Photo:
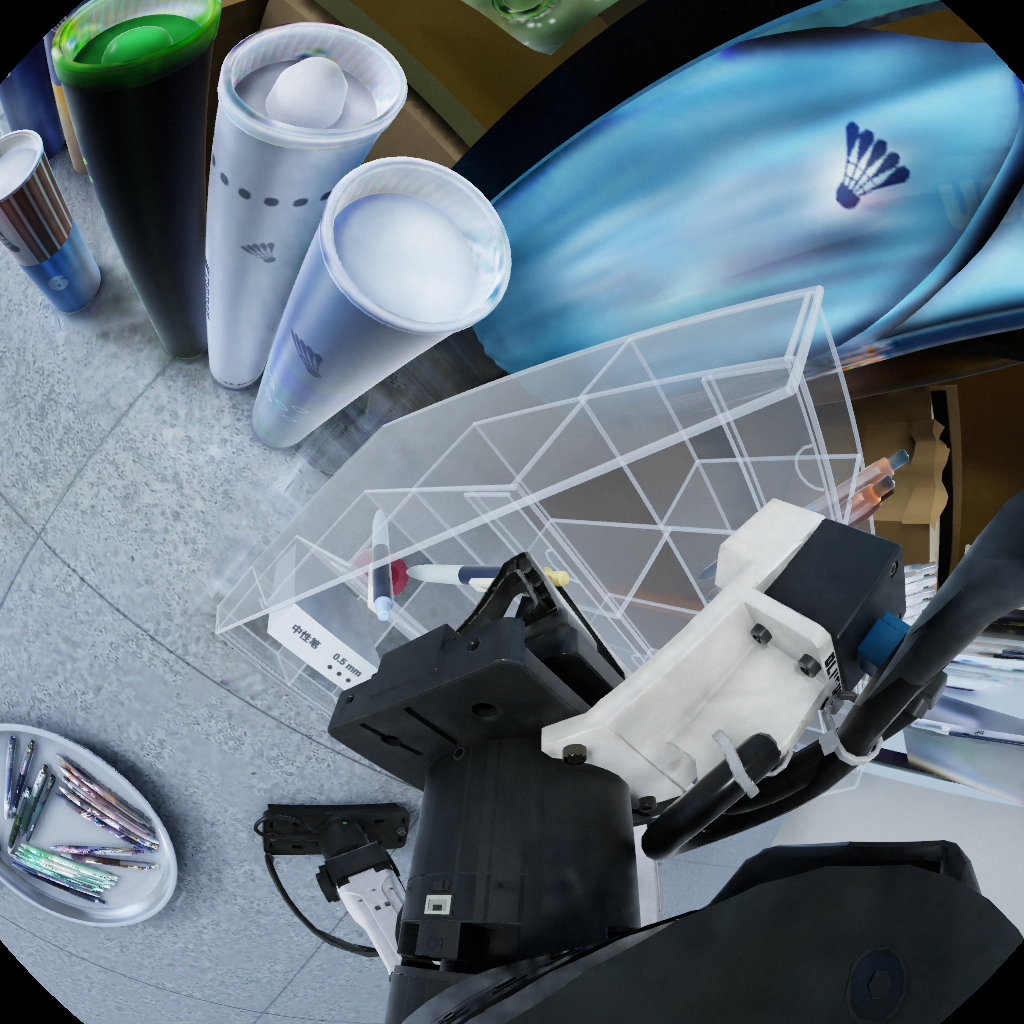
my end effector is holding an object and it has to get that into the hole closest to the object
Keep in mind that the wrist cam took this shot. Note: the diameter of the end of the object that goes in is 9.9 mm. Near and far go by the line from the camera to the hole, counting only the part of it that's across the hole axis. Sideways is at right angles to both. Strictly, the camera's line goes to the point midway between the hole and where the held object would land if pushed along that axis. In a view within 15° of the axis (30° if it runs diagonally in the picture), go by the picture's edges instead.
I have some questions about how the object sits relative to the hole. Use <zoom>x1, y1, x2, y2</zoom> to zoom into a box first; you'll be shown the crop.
<zoom>350, 510, 450, 610</zoom>
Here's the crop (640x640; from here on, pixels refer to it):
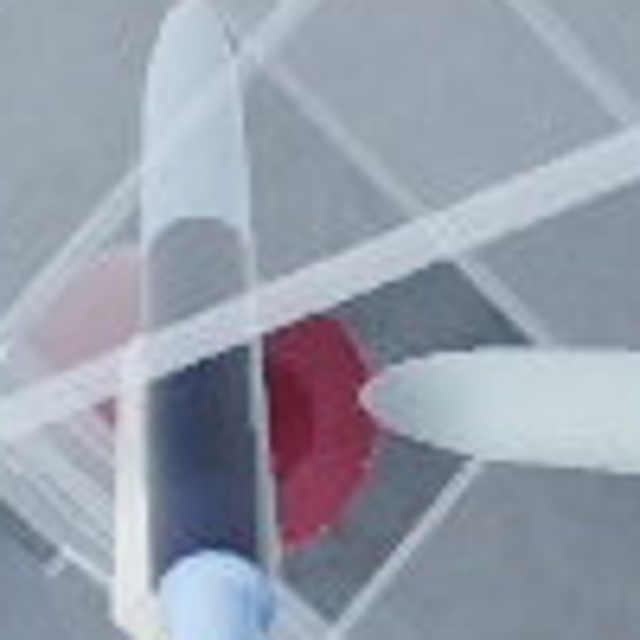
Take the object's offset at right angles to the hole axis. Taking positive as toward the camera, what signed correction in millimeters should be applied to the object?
+6.7 mm
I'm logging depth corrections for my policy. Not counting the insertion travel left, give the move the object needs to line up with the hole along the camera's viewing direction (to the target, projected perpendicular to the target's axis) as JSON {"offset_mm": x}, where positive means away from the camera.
{"offset_mm": -6.7}
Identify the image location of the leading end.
(370, 396)
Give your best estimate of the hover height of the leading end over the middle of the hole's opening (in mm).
10.9
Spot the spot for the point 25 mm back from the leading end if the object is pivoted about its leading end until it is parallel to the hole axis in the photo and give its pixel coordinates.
(469, 434)
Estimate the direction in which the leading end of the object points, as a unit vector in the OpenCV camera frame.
[-0.61, 0.09, 0.79]
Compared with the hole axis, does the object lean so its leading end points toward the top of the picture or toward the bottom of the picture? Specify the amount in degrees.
8 degrees down
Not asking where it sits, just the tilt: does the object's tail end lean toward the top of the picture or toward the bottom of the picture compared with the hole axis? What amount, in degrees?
8 degrees up
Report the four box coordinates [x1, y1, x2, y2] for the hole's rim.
[187, 355, 314, 490]
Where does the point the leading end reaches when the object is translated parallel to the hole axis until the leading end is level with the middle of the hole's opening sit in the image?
(332, 381)
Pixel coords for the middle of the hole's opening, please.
(251, 423)
